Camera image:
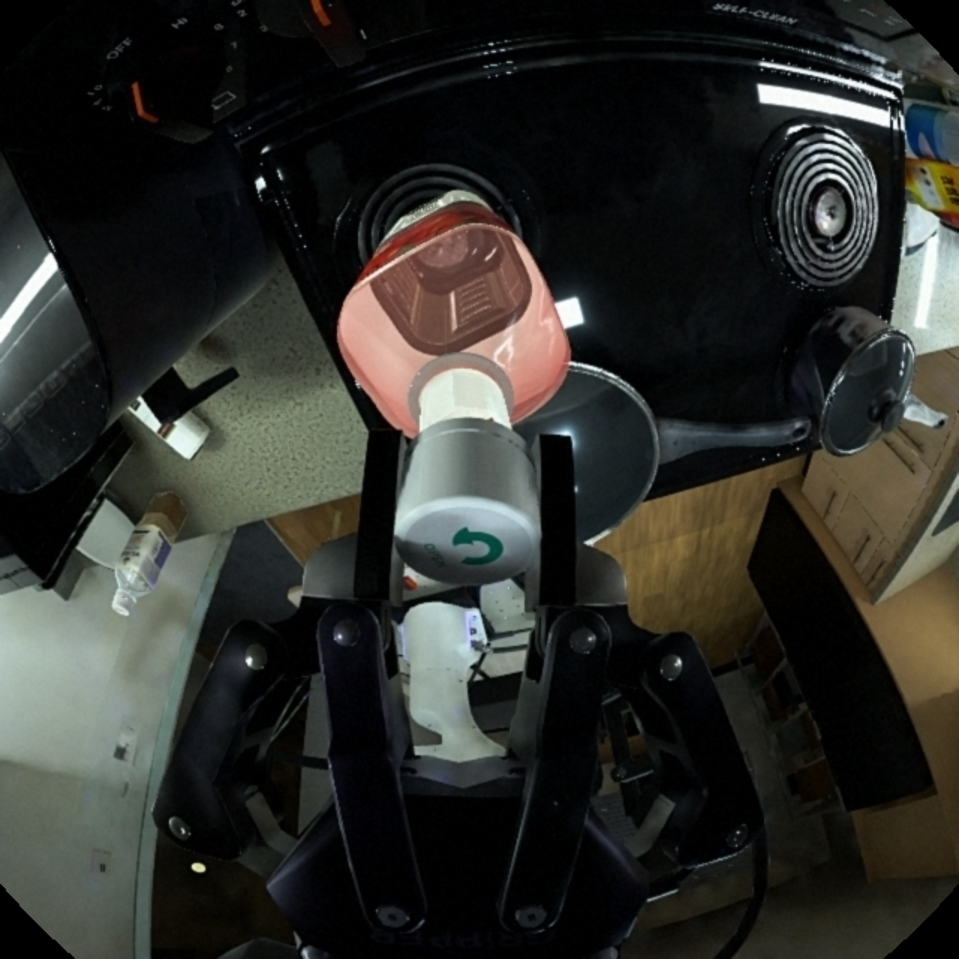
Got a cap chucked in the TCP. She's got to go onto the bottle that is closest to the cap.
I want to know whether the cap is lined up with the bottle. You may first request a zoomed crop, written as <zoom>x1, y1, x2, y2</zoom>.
<zoom>310, 310, 580, 580</zoom>
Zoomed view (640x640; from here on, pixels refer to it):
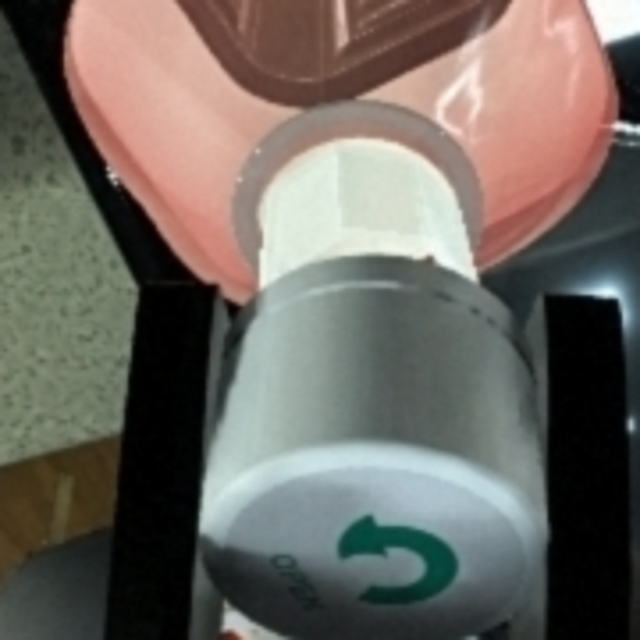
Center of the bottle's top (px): (369, 323)
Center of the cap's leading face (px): (377, 379)
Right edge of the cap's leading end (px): (536, 374)
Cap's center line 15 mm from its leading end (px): (374, 495)
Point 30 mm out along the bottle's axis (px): (387, 519)
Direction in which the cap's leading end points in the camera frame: [0.00, -0.71, 0.71]
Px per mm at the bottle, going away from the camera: 7.1

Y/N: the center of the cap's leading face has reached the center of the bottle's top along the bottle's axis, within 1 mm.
No
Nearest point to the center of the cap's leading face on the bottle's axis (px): (377, 409)
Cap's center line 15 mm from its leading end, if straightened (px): (387, 487)
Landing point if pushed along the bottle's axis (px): (369, 294)

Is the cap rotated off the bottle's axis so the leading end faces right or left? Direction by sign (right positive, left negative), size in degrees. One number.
4

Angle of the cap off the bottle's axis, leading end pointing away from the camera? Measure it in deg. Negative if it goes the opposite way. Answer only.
-4

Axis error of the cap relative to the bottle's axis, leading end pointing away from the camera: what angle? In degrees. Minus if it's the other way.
-4

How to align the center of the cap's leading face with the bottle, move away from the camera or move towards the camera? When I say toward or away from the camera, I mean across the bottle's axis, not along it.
Away

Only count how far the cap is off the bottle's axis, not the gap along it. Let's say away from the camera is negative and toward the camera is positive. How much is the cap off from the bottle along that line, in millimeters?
+4.0 mm
